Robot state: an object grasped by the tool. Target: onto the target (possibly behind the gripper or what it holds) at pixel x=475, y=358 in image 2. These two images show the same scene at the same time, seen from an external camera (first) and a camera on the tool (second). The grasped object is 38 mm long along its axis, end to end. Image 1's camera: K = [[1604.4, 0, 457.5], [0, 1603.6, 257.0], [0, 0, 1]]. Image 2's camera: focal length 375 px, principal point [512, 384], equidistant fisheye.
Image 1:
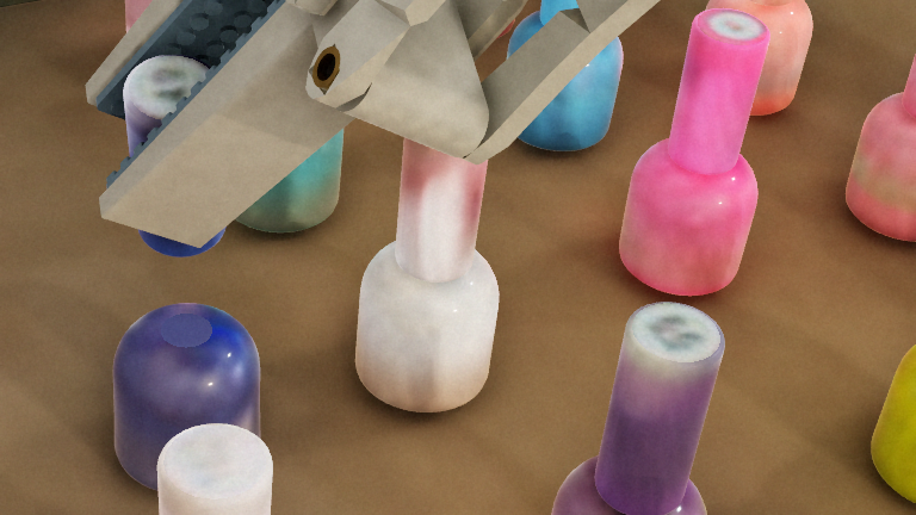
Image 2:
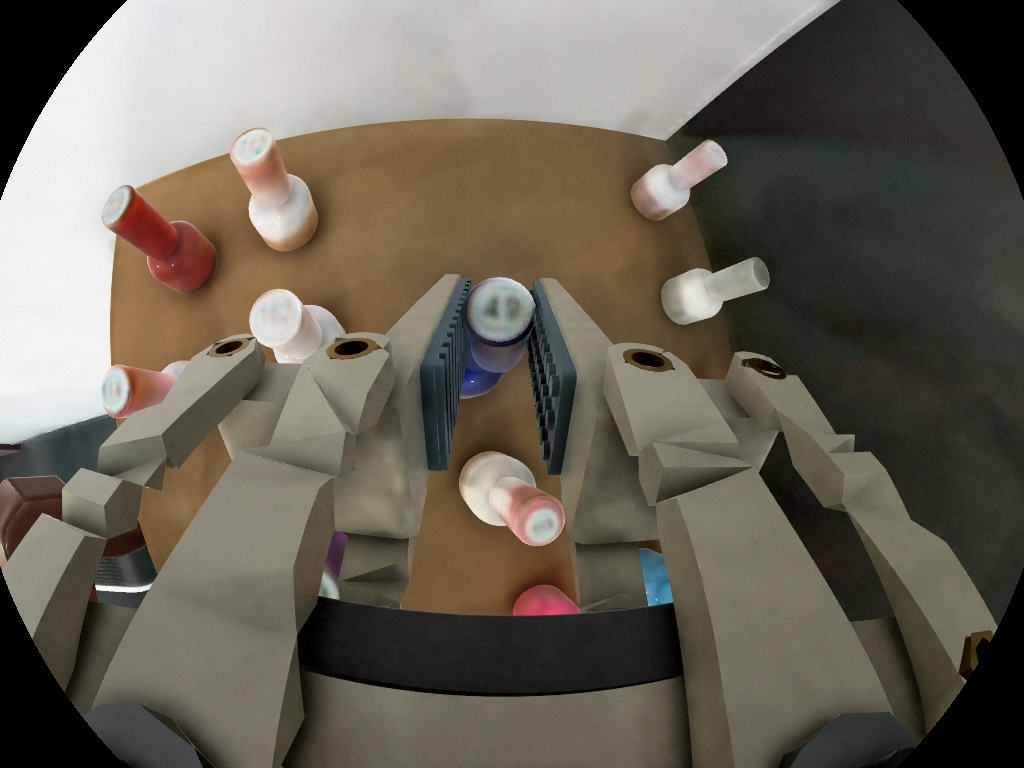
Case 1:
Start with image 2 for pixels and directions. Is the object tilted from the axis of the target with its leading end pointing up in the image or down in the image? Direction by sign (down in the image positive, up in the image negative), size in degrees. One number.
+4
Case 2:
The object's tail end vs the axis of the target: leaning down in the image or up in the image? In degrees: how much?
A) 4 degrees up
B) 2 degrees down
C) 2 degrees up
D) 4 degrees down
A
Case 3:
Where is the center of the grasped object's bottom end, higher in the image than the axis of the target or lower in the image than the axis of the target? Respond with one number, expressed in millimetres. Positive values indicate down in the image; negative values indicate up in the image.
-0.3
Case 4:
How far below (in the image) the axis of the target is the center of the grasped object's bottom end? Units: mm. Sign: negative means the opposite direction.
-0.3
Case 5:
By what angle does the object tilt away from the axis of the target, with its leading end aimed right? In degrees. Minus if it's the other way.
+14
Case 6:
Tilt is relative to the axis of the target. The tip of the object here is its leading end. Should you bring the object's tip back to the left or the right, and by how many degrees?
The left, 14°
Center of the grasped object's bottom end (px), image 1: [182, 223]
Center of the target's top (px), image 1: [186, 330]
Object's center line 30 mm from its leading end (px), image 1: [175, 117]
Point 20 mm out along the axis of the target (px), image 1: [185, 250]
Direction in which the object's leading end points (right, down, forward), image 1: [-0.10, 0.59, 0.80]
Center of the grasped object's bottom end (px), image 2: [497, 347]
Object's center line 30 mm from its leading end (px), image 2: [498, 319]
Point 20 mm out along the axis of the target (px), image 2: [488, 350]
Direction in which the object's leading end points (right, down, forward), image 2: [-0.05, 0.13, 0.99]
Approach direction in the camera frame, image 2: [-0.30, 0.06, 0.95]
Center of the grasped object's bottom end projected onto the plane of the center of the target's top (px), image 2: [480, 357]
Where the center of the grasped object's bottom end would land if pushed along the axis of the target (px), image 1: [183, 324]
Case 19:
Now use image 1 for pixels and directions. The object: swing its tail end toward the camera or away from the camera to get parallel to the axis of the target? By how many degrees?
Away, 15 degrees
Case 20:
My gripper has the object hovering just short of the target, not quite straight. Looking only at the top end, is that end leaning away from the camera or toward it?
Toward the camera.
